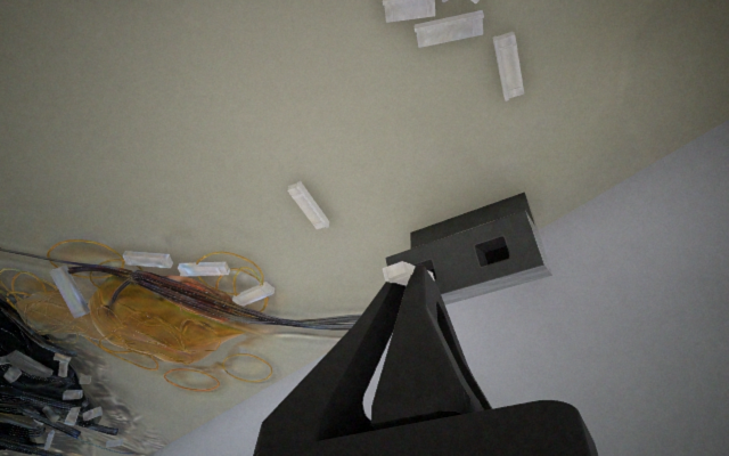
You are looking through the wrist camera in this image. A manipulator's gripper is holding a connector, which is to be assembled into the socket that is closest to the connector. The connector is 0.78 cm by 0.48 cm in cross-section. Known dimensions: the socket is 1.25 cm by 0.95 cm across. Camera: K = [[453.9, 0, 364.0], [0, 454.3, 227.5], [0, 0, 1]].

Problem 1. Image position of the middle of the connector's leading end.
[425, 281]

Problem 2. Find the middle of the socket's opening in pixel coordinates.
[421, 273]

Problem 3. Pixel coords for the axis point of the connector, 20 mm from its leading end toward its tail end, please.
[406, 275]

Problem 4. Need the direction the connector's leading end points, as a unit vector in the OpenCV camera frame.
[0.46, 0.21, 0.87]

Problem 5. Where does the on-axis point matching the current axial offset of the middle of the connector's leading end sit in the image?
[406, 268]

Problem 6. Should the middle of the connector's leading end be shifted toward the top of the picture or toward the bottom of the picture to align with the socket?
up

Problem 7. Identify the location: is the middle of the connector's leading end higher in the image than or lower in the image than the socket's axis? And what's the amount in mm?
2 mm lower

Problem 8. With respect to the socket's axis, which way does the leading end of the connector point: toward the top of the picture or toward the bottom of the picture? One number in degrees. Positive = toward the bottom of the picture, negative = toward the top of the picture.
0

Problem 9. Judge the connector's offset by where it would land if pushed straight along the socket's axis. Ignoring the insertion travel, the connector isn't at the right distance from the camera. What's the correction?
Move it farther from the camera.

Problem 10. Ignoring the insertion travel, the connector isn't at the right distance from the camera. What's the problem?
It's too close to the camera.

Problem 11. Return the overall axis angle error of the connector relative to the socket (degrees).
0

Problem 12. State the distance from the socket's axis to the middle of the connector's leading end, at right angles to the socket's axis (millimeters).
9
